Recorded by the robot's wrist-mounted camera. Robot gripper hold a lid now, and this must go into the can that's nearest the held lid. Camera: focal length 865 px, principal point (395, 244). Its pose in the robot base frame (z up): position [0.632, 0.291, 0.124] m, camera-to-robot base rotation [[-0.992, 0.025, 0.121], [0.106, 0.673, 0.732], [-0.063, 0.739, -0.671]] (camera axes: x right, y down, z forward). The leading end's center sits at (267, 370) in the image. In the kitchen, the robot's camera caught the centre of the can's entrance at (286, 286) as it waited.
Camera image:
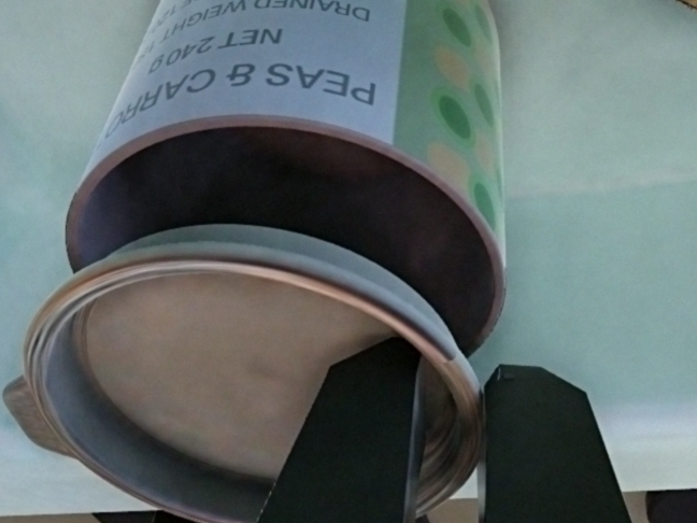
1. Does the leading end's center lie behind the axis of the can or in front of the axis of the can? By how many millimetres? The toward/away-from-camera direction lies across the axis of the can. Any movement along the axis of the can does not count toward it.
behind, 11 mm

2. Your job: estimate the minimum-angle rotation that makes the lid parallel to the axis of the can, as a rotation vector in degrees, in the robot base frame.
[-5, -1, 0]

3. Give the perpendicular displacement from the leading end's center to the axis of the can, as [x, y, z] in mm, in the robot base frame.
[-4.0, -10.7, 0.0]

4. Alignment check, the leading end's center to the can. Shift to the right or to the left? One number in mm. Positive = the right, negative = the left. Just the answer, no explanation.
0

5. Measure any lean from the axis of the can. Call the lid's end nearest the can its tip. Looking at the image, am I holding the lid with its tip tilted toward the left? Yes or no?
No

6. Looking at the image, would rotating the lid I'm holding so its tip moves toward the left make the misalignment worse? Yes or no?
No

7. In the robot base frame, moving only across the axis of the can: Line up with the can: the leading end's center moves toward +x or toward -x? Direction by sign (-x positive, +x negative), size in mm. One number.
+4

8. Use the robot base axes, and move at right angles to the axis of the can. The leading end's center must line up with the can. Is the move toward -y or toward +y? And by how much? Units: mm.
-y, 11 mm

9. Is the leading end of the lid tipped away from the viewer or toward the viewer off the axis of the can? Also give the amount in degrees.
away, 5°

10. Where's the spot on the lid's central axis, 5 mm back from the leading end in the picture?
(260, 397)

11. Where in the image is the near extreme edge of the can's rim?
(316, 133)

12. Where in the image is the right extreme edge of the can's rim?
(485, 323)

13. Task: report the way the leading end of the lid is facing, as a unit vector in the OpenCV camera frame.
[0.09, -0.67, 0.73]

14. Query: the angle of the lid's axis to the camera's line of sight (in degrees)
53°

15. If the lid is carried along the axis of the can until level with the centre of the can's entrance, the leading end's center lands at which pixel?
(274, 331)

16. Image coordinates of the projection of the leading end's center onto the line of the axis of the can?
(279, 326)
